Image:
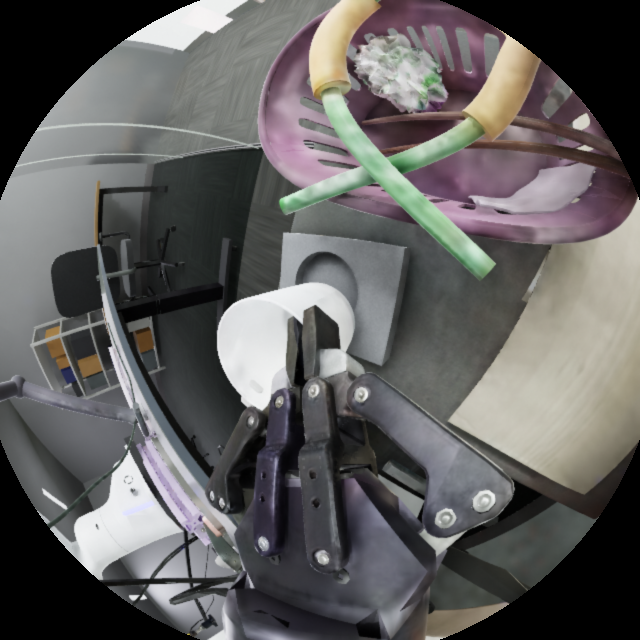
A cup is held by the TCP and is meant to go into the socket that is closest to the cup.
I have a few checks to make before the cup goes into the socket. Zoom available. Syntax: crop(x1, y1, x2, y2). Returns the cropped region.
crop(160, 170, 420, 430)
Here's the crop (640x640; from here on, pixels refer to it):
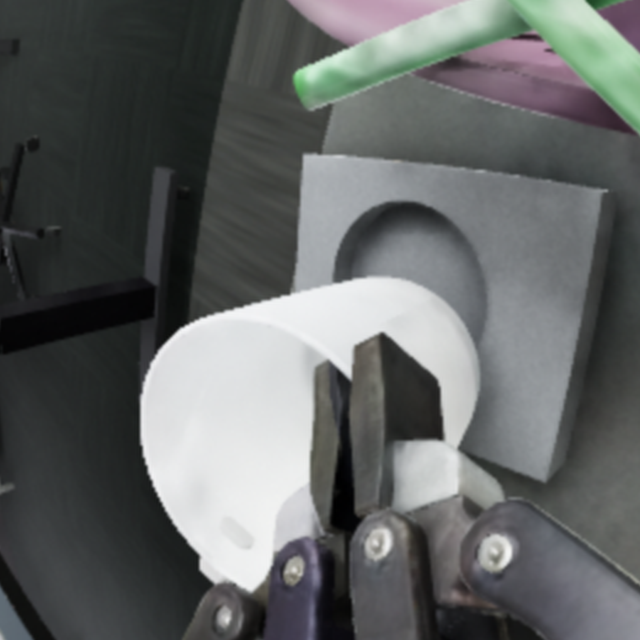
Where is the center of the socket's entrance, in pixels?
[403, 294]
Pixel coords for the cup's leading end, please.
[389, 369]
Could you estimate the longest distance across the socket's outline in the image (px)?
187
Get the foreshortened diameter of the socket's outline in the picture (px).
150
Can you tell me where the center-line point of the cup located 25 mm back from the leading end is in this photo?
[361, 391]
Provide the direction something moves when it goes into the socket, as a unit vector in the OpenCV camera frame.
[0.58, -0.25, 0.78]
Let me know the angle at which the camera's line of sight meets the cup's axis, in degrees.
27
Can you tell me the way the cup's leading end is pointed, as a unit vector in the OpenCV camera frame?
[0.34, -0.28, 0.90]
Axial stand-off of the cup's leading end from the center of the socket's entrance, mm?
13 mm
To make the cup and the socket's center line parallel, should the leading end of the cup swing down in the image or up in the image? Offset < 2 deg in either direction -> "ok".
down
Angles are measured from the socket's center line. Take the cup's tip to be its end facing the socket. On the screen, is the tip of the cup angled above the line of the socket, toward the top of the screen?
Yes
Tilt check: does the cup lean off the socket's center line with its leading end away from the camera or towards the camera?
away
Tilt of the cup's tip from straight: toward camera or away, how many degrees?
Away, 14°
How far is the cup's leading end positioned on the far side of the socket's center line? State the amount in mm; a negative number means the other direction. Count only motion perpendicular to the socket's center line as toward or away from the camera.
6
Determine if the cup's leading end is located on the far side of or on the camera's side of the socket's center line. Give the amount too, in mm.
6 mm to the far side
